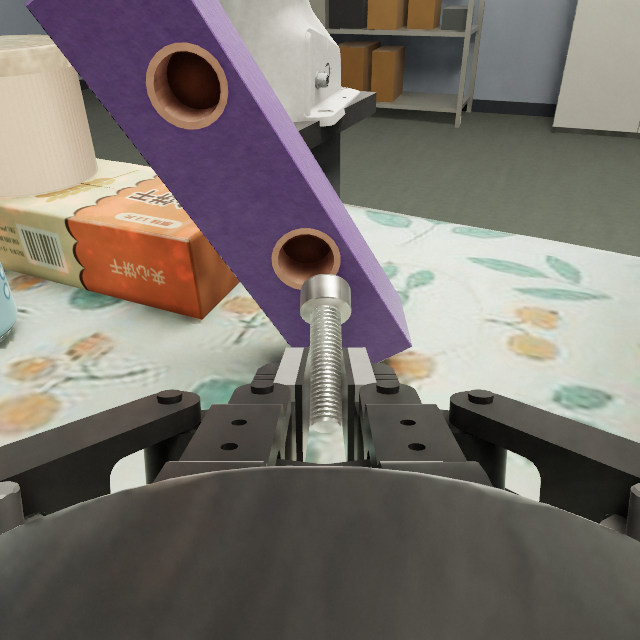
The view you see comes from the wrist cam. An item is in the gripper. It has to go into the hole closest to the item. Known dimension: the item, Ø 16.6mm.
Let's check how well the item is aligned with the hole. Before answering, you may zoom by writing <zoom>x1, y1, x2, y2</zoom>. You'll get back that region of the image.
<zoom>190, 170, 450, 430</zoom>
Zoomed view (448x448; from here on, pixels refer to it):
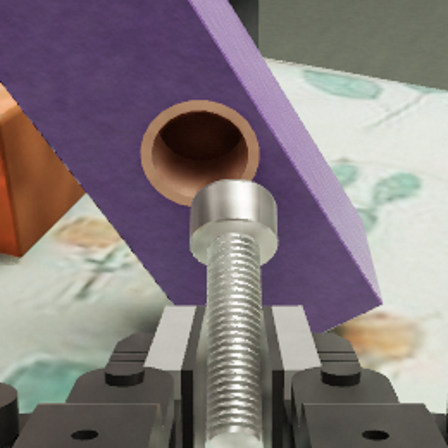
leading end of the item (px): (233, 205)
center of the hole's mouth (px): (200, 155)
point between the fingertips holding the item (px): (234, 377)
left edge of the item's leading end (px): (190, 204)
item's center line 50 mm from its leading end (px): (234, 440)
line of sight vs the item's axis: 50°
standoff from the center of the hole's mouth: 22 mm
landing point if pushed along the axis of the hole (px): (232, 154)
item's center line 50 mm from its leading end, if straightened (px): (238, 367)
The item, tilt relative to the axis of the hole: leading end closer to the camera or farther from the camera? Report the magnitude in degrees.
closer, 21°
